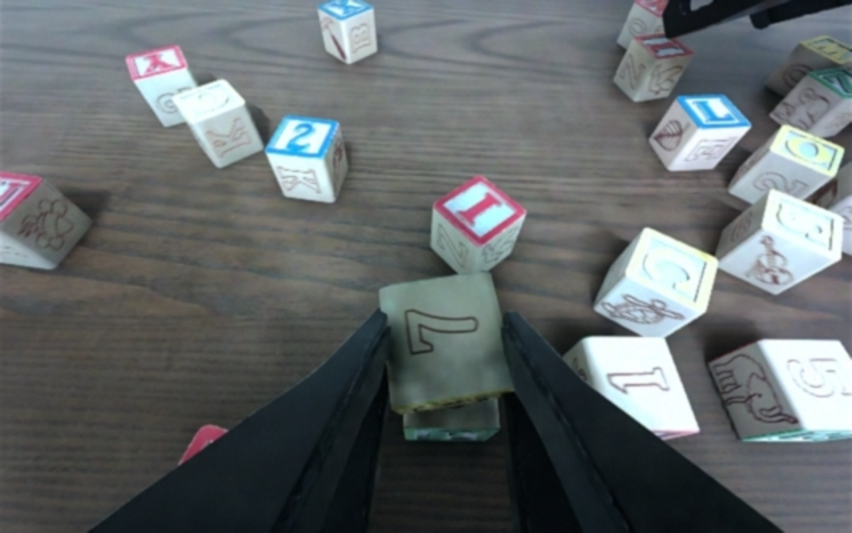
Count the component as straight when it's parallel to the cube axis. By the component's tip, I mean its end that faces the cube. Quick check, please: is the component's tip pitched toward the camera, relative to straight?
No
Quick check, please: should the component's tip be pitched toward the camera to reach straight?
Yes
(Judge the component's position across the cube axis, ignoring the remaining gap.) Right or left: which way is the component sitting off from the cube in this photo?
left
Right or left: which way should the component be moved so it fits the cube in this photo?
right
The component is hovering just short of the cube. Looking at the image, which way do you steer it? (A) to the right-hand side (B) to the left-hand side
A
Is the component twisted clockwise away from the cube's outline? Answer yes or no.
No
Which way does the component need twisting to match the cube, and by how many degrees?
Clockwise, 9.5°
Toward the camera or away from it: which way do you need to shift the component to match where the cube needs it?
Toward
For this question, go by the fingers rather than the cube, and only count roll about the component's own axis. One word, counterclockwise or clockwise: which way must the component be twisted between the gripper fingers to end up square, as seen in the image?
clockwise
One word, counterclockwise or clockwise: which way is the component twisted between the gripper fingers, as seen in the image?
counterclockwise
